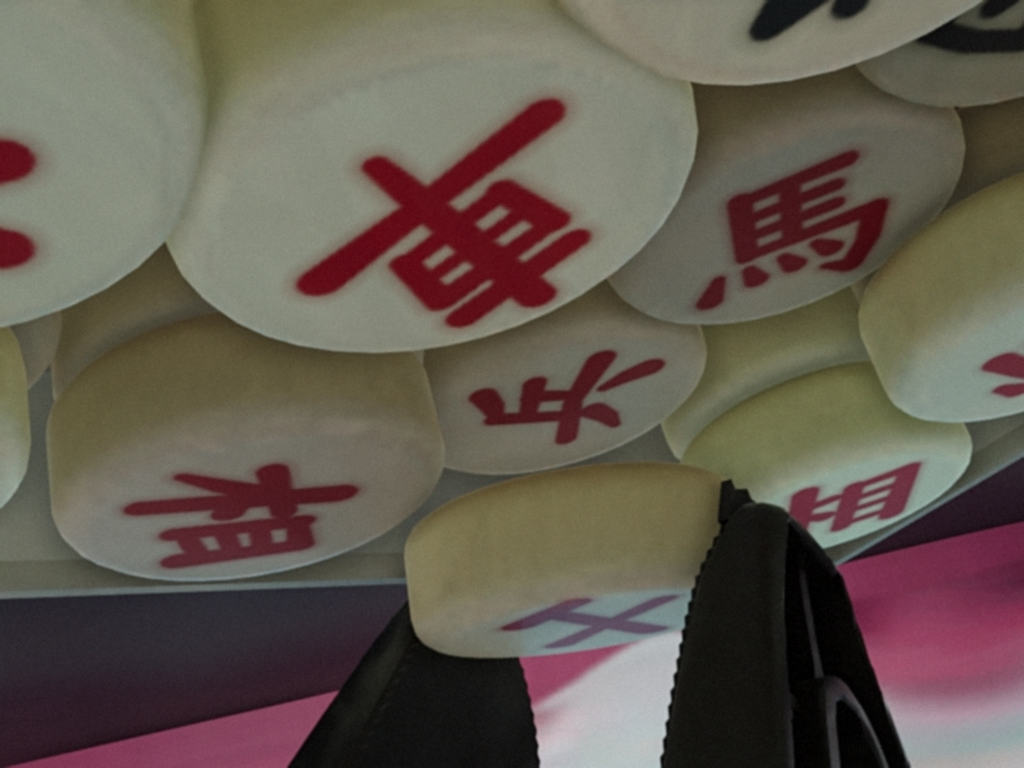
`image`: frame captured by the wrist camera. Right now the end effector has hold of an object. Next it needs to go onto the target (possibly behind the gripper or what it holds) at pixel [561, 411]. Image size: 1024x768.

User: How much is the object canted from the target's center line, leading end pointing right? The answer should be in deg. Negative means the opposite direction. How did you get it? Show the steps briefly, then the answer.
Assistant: Leading end at (570, 510)
10 mm back along its center line: (590, 637)
If it were straight, that would be at (605, 631)
The difference has a component of 15.3 px left
At about 13.28 px/mm, that's 15.3 / 13.28 = 1.2 mm
Its rear end leans asin(1.2 / 10) = 7° that way, so its leading end points right
So: 7
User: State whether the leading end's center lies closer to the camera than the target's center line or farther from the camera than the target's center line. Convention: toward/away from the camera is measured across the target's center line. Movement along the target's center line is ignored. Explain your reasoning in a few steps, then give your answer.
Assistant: Leading end at (570, 510), target at (561, 411)
Gap along the axis ≈ 9.8 mm
Pushed straight on, it lands at (539, 402)
Its miss has a component of 14.8 px closer to the camera
Scale that way ≈ 5.11 px/mm
Offset = 14.8 / 5.11 = 2.9 mm
So: closer
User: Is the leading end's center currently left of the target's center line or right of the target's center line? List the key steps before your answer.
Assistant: Leading end at (570, 510), target at (561, 411)
Gap along the axis ≈ 9.8 mm
Pushed straight on, it lands at (539, 402)
Its miss has a component of 18.6 px left
Scale that way ≈ 12.03 px/mm
Offset = 18.6 / 12.03 = 1.5 mm
So: left
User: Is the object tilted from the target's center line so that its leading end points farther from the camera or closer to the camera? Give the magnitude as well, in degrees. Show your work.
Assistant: If it were straight, the object would be seen about 70° from end-on
It's seen about 75° from end-on
Its rear end leans 75 - 70 = 5° farther from the camera, so its leading end points closer to the camera
So: closer, 5°
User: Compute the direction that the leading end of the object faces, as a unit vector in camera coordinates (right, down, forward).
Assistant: [-0.14, -0.92, 0.36]
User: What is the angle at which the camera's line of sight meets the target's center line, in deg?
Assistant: 65°
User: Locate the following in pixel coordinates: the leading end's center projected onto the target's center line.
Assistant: (592, 517)
